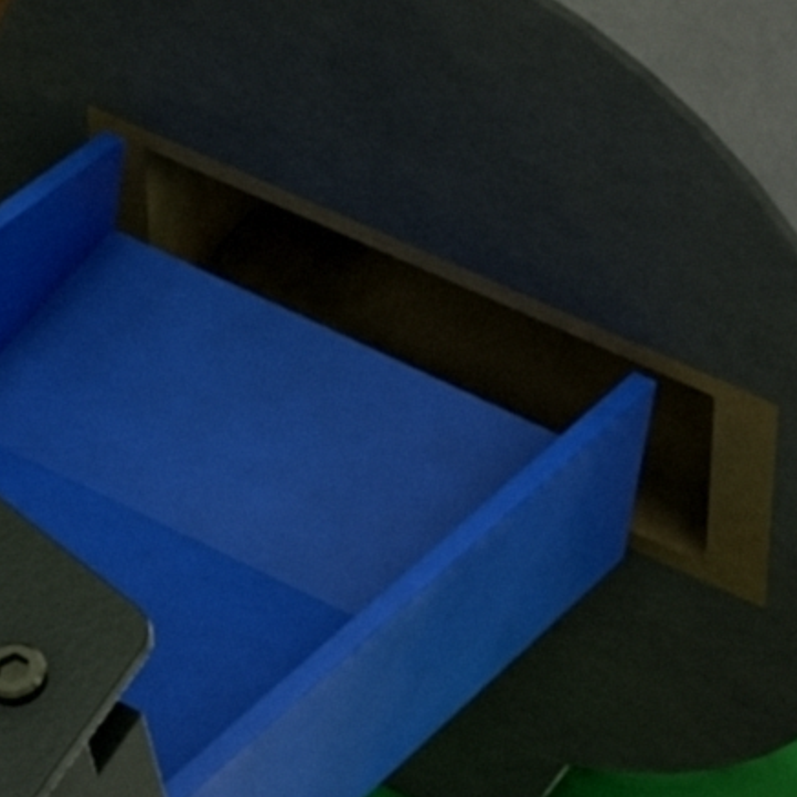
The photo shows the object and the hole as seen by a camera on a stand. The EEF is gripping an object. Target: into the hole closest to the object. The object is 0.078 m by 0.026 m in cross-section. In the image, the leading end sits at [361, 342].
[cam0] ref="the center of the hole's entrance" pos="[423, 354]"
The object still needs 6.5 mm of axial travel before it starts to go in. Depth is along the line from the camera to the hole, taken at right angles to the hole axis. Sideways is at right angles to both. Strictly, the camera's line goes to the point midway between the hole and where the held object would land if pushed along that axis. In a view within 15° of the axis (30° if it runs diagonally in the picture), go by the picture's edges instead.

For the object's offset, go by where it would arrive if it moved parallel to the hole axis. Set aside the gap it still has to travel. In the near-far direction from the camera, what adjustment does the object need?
Move it farther from the camera.

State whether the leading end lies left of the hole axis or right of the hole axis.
Left

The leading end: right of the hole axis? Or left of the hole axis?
Left

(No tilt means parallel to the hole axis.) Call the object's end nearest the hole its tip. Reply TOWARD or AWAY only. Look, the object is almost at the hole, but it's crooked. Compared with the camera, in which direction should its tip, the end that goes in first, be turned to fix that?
TOWARD

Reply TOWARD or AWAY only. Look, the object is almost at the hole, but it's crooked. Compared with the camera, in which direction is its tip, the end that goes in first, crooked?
AWAY

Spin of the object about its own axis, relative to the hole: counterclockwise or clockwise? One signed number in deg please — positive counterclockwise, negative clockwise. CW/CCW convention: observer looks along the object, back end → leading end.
-1.2

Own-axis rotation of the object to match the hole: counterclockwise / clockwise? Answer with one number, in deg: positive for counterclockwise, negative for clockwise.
1.2

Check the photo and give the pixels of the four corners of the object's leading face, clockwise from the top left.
[104, 129], [657, 380], [623, 558], [84, 305]

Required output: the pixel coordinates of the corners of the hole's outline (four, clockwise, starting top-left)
[144, 147], [714, 396], [705, 564], [152, 315]

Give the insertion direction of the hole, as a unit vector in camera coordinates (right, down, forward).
[0.53, -0.60, 0.61]

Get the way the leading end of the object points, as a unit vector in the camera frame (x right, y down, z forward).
[0.51, -0.43, 0.75]

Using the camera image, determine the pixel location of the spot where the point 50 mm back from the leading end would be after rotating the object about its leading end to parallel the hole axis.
[124, 599]

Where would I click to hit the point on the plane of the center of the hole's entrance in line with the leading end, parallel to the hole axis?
[390, 310]

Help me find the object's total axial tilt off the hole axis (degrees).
12.2°
